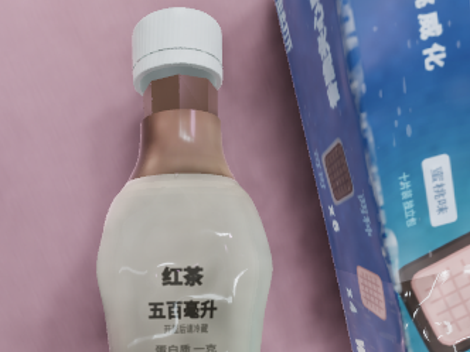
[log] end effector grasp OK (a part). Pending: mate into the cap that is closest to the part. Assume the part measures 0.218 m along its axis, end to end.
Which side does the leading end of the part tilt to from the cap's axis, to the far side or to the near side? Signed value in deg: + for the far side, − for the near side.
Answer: 1
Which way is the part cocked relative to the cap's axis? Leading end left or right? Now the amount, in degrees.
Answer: 0°
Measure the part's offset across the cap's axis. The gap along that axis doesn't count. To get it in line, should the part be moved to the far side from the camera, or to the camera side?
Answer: To the far side from the camera, 2.1 mm.
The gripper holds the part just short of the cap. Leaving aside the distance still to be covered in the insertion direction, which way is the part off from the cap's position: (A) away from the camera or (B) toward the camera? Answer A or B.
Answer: B
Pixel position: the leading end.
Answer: (180, 92)
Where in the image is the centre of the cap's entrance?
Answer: (177, 85)
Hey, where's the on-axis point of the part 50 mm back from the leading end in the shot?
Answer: (181, 239)
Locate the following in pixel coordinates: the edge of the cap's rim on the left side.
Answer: (139, 86)
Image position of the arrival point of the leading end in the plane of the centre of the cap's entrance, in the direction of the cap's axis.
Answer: (180, 82)
